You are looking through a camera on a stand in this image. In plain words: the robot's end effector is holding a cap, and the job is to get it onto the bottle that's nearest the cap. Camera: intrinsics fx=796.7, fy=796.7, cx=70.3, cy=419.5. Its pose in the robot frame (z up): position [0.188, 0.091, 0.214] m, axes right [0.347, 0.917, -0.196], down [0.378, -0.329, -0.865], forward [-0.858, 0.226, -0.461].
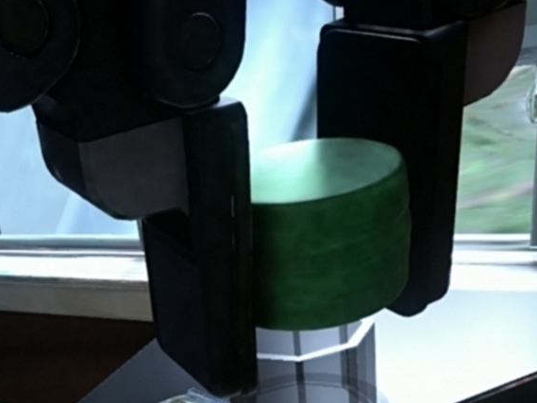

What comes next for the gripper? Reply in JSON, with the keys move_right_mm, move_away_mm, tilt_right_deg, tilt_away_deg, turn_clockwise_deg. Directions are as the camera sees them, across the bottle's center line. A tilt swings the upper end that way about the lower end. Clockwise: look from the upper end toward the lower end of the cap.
{"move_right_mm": -2.1, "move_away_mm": -0.4, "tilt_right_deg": 0, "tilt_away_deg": 6, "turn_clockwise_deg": 0}
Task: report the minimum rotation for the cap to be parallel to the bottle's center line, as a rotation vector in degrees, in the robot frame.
[-3, -5, 0]
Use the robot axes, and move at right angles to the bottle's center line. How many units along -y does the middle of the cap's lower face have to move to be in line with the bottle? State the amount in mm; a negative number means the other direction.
2.0
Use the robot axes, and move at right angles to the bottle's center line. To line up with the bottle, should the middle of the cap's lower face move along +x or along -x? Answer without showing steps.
-x
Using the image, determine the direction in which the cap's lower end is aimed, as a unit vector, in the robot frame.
[-0.09, 0.06, -0.99]
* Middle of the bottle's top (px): [296, 329]
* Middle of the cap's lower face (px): [309, 289]
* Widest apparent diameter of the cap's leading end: 191 px
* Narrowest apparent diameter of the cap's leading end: 83 px
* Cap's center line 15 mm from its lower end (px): [303, 186]
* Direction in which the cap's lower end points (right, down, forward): [0.22, 0.81, 0.55]
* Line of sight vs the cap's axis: 63°
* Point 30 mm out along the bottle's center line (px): [281, 112]
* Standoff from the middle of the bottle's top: 5.6 mm
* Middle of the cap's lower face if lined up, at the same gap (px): [293, 292]
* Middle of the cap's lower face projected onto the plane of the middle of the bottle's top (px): [311, 326]
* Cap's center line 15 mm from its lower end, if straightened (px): [302, 183]
